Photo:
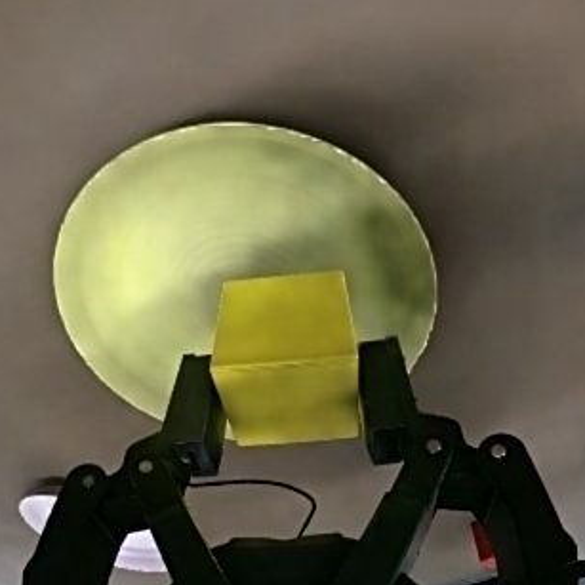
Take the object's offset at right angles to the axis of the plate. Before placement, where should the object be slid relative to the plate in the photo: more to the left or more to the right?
It should be slid more to the left.
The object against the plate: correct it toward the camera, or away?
away
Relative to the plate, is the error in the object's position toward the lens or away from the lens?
Toward the lens
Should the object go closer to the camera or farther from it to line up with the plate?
Farther
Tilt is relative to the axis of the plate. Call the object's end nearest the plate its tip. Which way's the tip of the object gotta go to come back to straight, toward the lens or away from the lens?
Away
